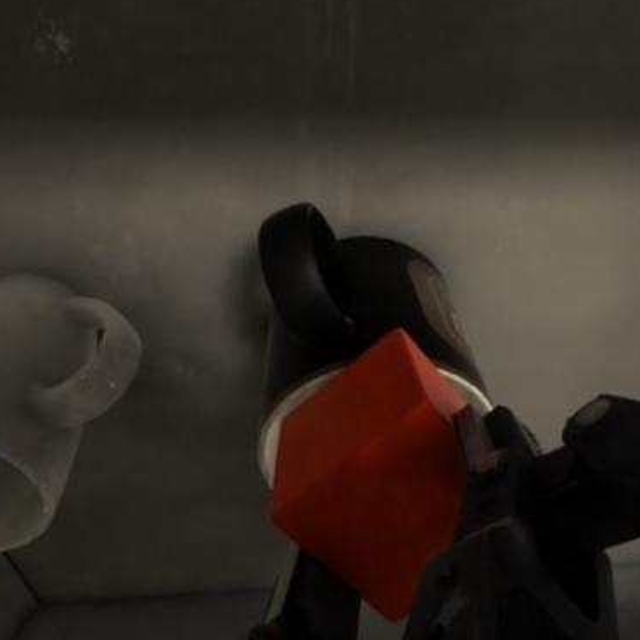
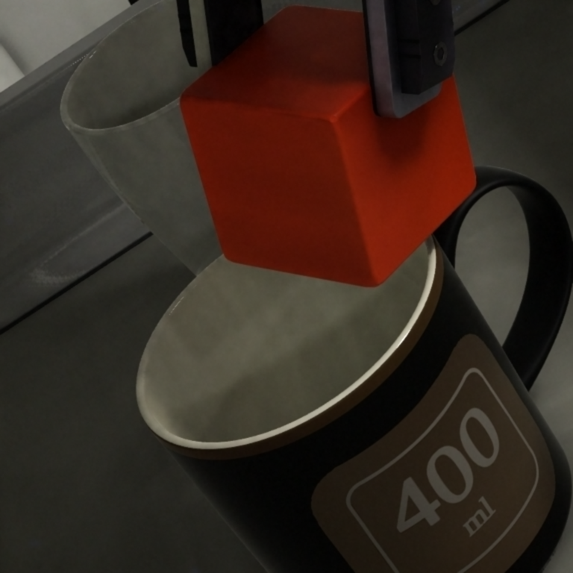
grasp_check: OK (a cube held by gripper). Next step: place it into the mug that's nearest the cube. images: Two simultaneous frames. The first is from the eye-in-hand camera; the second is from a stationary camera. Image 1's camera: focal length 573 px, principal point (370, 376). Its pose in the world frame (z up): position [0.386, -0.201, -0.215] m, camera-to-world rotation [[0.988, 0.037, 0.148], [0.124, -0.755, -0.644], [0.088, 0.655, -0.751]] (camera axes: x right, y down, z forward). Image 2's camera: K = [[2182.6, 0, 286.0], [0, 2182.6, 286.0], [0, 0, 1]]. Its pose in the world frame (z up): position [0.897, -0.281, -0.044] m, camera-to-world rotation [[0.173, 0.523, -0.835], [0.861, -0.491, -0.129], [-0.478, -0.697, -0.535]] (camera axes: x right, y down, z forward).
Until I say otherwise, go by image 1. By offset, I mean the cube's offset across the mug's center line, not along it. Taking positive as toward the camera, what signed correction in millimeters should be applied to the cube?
-29 mm

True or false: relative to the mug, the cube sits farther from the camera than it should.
False

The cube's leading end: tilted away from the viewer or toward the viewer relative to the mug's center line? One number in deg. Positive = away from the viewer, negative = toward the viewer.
+16
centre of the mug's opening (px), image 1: (379, 454)
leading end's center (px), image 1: (387, 425)
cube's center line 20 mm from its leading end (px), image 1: (395, 459)
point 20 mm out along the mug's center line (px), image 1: (385, 498)
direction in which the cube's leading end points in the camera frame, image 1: [-0.09, -0.42, 0.90]
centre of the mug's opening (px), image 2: (281, 318)
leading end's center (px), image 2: (351, 224)
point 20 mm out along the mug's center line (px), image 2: (244, 265)
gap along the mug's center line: 13 mm
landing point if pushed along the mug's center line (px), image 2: (374, 259)
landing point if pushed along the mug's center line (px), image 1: (383, 398)

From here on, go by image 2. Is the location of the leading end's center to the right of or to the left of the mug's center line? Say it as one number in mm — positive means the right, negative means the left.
+29
